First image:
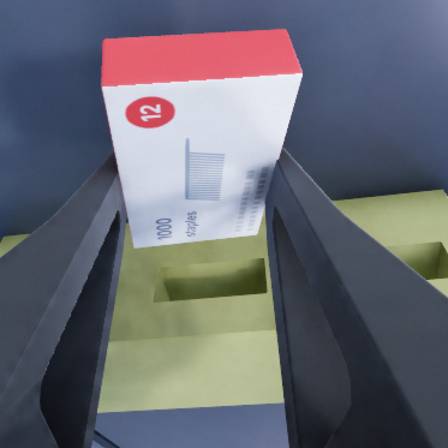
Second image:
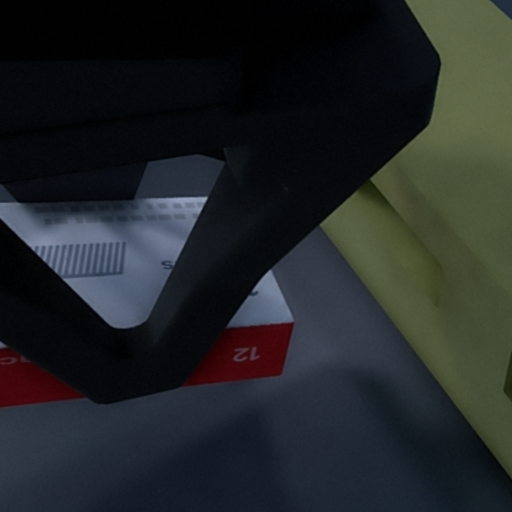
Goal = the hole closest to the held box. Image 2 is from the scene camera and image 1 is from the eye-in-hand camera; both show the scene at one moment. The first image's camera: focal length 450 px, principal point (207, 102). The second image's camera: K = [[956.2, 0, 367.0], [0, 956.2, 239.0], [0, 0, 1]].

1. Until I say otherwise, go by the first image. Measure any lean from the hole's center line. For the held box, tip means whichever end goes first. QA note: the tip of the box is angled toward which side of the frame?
Left
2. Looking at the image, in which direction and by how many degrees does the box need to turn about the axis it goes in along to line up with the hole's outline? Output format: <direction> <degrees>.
clockwise 8
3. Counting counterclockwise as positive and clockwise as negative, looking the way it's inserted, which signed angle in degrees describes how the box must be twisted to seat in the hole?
-8°
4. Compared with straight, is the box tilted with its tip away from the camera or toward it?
It's tilted with its tip away from the camera.
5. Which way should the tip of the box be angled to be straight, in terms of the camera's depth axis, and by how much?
Toward the camera, 20°
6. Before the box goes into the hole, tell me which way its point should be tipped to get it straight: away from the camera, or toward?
Toward
